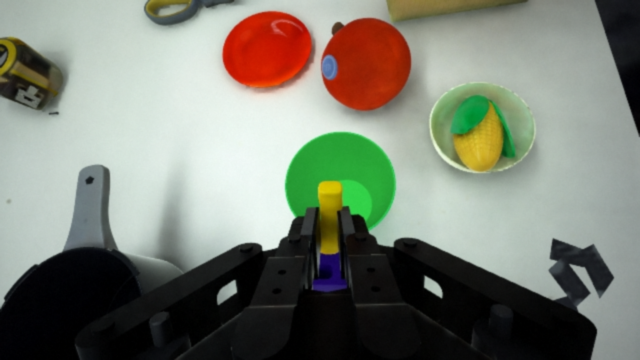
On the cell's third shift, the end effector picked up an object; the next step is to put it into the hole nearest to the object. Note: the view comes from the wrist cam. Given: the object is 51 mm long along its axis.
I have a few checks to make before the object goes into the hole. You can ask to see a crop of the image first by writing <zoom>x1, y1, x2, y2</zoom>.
<zoom>270, 180, 400, 310</zoom>
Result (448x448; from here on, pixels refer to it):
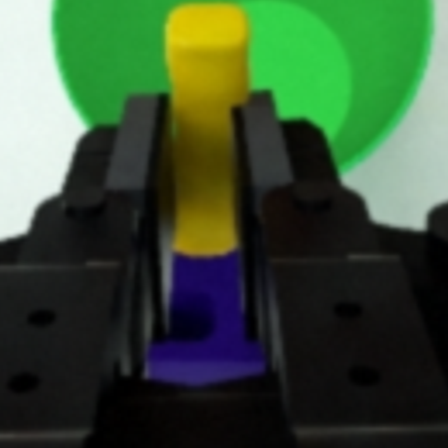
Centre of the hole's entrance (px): (180, 315)
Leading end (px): (203, 237)
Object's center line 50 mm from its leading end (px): (206, 29)
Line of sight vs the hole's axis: 30 deg
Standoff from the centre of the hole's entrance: 23.5 mm
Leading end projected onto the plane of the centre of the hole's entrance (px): (202, 307)
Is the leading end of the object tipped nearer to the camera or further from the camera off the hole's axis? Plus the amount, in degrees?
Nearer, 1 deg
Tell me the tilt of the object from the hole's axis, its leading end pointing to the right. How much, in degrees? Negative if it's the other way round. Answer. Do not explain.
0
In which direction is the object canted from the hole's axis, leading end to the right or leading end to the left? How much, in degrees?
0 deg
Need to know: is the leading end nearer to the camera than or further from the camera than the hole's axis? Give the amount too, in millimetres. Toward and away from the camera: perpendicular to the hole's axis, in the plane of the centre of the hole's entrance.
Further, 1.8 mm
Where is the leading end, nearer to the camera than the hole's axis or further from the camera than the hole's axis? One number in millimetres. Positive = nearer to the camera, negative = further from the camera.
-1.8
